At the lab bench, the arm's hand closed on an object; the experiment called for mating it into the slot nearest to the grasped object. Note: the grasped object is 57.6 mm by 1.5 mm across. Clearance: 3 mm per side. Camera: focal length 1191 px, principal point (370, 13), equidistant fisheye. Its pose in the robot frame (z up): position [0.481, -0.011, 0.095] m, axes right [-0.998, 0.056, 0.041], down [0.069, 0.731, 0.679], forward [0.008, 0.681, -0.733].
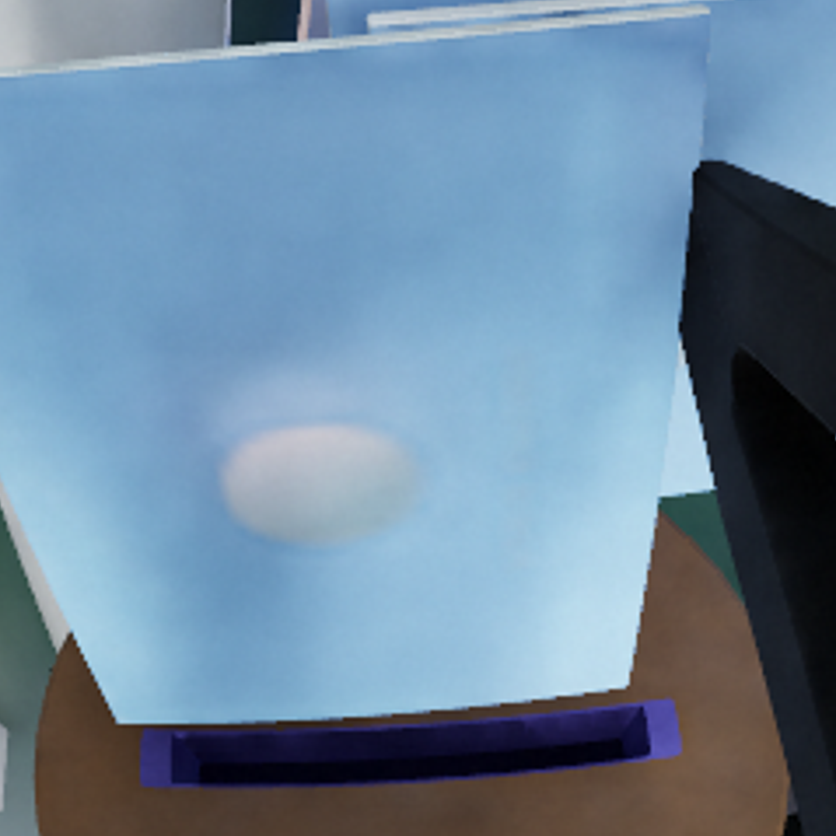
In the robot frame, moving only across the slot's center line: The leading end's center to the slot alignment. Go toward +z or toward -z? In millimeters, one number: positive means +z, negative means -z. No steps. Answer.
0

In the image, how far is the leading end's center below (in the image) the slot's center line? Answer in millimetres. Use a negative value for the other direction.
0

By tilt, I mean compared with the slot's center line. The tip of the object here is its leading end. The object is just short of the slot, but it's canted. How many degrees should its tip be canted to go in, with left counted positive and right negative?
+1.8°

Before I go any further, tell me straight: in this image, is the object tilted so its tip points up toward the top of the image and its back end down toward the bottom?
No

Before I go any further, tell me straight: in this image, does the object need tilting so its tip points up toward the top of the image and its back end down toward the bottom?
Yes

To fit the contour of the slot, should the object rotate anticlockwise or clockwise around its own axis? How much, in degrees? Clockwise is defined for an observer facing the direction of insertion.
1.2 degrees clockwise

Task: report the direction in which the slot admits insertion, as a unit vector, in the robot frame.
[0.01, 1.00, 0.00]

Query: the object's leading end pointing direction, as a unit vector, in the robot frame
[-0.01, 0.97, 0.25]

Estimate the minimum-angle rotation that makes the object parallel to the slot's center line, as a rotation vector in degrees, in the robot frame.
[-14, 0, -1]

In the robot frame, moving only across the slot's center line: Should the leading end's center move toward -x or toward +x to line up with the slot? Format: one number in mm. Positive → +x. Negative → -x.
-4

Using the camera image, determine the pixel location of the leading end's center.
(371, 711)

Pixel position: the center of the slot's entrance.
(409, 753)

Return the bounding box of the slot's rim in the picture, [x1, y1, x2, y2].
[169, 704, 651, 784]

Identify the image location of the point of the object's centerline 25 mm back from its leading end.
(351, 594)

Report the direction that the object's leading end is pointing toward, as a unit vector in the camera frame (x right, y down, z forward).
[0.08, 0.87, 0.48]

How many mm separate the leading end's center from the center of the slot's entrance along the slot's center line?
Can't tell exactly from nearly end-on: roughly 23 to 41 mm. A look from the side would help.

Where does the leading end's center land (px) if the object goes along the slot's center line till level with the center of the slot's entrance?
(381, 756)
